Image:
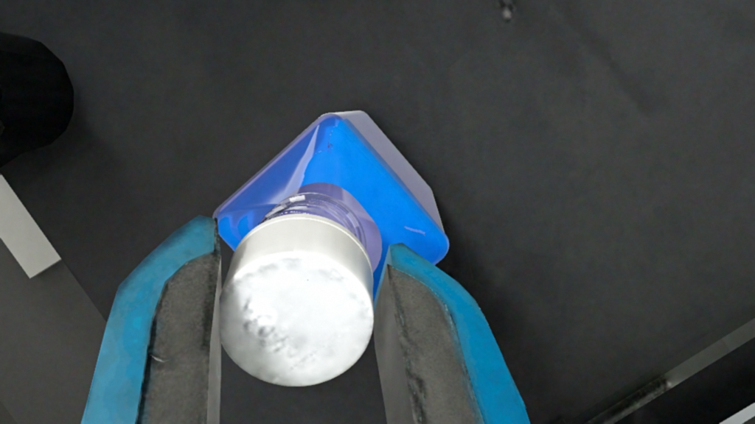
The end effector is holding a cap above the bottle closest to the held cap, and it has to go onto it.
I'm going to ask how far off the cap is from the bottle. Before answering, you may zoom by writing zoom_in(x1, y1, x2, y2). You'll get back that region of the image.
zoom_in(150, 150, 410, 410)
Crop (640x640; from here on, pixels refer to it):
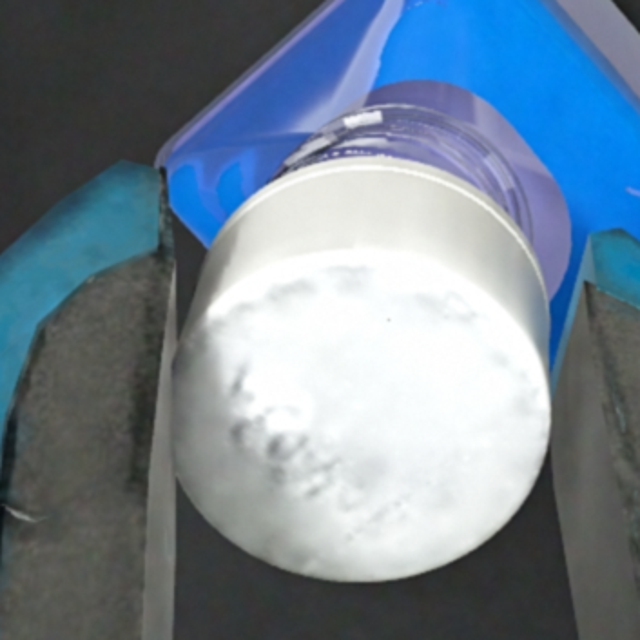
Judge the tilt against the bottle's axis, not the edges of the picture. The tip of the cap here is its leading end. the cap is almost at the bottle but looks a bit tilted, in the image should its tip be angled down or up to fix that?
its tip should be angled down.
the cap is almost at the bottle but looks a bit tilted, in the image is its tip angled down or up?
its tip is angled up.
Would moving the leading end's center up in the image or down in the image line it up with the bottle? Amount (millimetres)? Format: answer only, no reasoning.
up, 0.4 mm
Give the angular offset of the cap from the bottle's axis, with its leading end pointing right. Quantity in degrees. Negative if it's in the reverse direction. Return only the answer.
-6
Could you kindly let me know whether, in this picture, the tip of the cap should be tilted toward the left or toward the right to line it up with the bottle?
The tip should be tilted toward the right.
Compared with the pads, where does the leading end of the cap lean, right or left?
right
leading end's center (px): (373, 318)
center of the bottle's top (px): (365, 274)
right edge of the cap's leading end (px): (549, 312)
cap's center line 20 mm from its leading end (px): (359, 411)
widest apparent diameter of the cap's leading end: 353 px
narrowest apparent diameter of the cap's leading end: 310 px
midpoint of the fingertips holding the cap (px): (380, 256)
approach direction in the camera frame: [0.05, -0.18, 0.98]
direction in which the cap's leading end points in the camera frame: [-0.05, -0.36, 0.93]
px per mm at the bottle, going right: 7.7
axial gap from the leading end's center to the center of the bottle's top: 16.8 mm
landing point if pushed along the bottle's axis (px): (398, 278)
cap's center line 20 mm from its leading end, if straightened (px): (336, 378)
